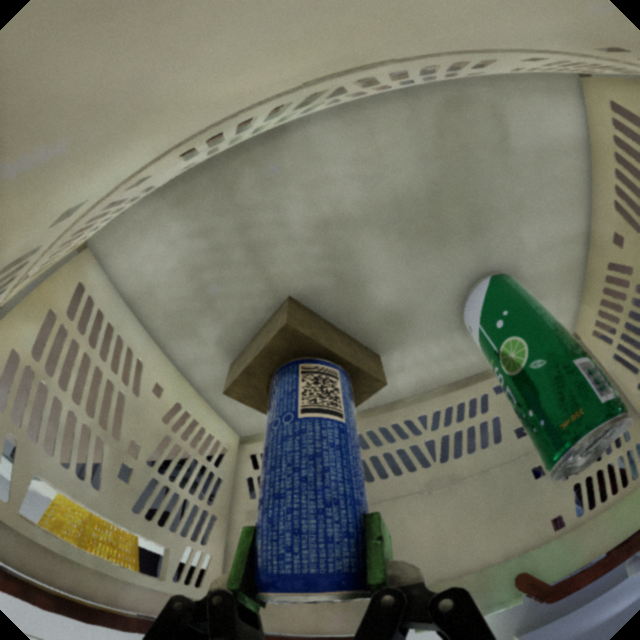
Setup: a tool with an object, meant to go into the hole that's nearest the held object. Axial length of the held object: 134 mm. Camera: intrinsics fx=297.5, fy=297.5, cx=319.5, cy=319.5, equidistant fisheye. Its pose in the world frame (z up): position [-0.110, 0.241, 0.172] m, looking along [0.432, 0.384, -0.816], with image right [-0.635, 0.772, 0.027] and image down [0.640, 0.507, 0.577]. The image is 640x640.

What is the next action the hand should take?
Shift the object 4 mm left and 8 mm to the far side. Then slide it straight in.
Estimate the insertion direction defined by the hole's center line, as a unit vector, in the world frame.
[0.00, 0.00, -1.00]
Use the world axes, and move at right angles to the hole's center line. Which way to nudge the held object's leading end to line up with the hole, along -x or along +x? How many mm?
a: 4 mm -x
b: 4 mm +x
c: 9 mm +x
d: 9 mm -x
c
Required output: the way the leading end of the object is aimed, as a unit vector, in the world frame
[0.01, 0.00, -1.00]
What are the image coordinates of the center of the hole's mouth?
(305, 390)
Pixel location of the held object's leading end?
(310, 382)
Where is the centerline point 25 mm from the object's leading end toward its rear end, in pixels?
(311, 412)
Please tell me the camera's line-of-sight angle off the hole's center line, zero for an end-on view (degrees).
49 deg
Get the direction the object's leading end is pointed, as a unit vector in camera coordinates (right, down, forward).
[-0.03, -0.57, 0.82]
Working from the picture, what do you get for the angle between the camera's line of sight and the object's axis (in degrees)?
47 deg
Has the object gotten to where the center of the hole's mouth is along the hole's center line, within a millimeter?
yes
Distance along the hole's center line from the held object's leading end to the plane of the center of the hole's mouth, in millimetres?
1 mm
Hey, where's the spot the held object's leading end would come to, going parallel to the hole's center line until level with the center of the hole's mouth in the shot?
(310, 382)
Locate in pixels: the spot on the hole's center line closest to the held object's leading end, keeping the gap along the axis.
(305, 391)
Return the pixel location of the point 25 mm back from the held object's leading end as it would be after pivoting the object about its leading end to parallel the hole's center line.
(311, 413)
